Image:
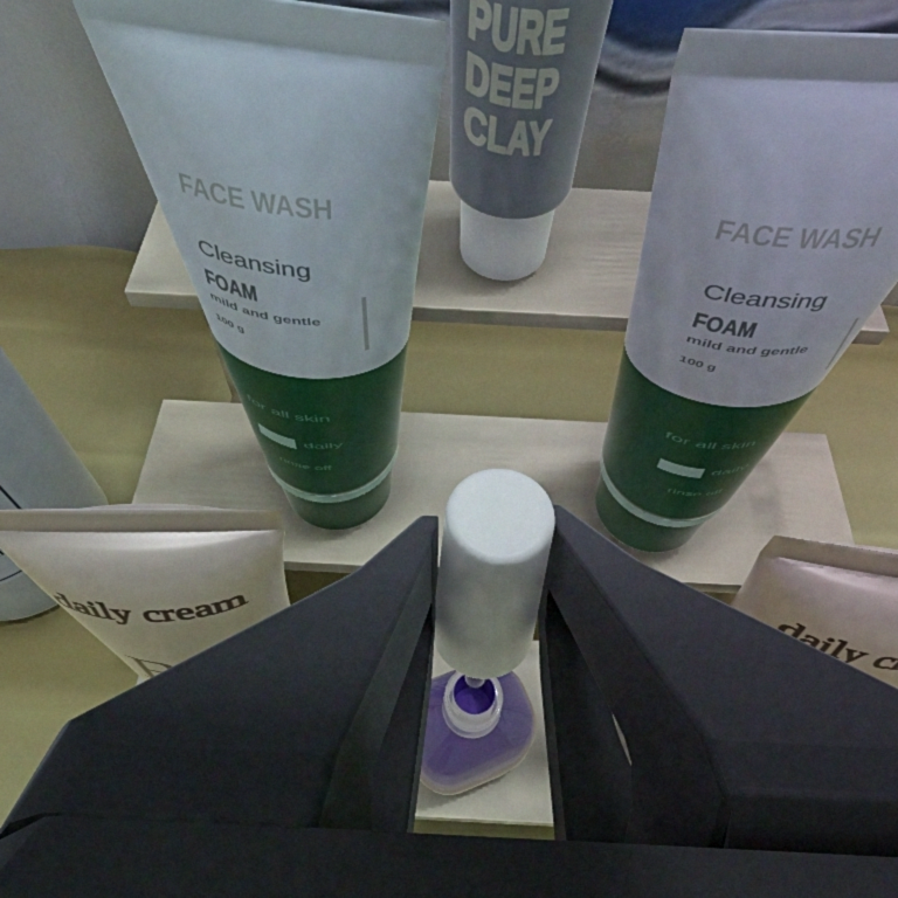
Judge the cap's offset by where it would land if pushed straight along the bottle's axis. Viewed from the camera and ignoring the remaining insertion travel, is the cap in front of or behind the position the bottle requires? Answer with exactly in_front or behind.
in_front
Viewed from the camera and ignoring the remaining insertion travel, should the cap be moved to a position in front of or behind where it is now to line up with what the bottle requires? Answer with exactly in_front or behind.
behind
